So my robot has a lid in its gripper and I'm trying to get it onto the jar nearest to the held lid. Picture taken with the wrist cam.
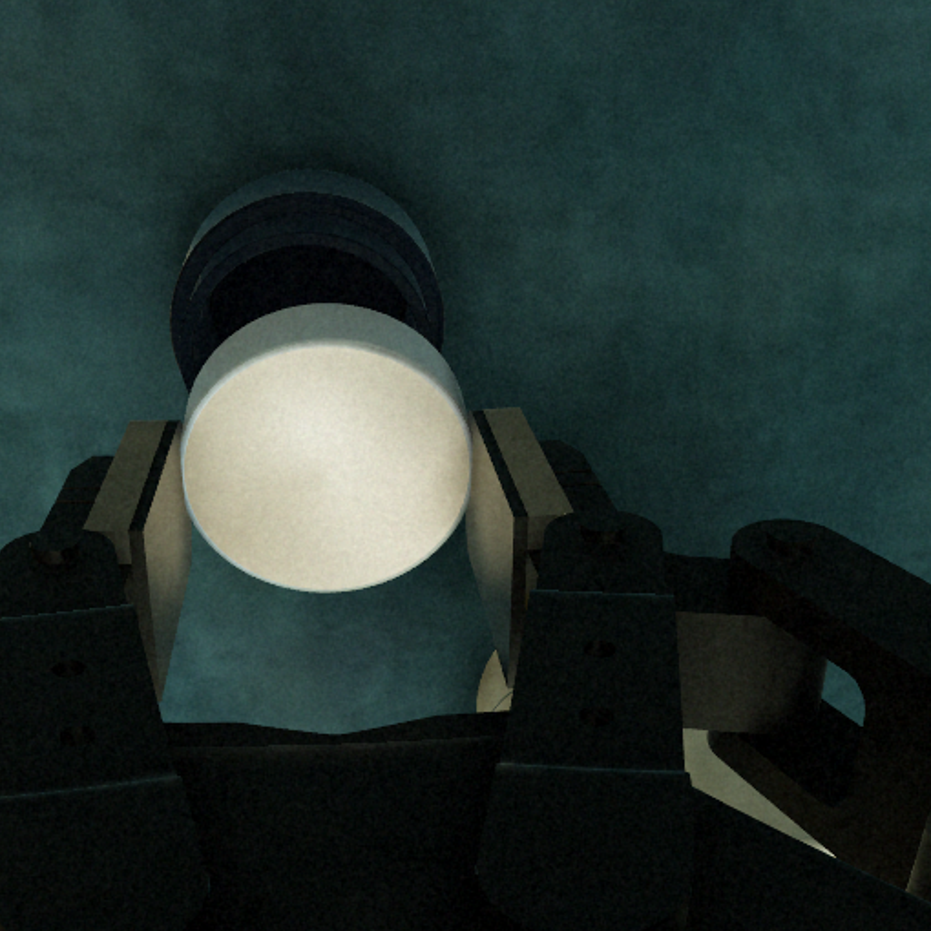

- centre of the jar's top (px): (306, 355)
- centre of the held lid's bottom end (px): (325, 431)
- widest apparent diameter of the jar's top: 255 px
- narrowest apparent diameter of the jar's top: 236 px
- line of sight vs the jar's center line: 21°
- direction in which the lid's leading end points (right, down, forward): [-0.02, -0.32, 0.95]
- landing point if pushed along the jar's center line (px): (325, 424)
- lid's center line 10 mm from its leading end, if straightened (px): (325, 462)
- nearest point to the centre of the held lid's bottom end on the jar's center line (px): (305, 361)
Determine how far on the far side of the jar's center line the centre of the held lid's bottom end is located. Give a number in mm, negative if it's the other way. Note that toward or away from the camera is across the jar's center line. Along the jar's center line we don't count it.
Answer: 11
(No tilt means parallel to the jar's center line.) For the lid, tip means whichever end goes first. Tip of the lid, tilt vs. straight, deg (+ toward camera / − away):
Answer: 5°
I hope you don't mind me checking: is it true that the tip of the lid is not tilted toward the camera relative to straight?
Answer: No
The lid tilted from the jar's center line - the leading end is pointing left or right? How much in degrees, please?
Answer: 1° left
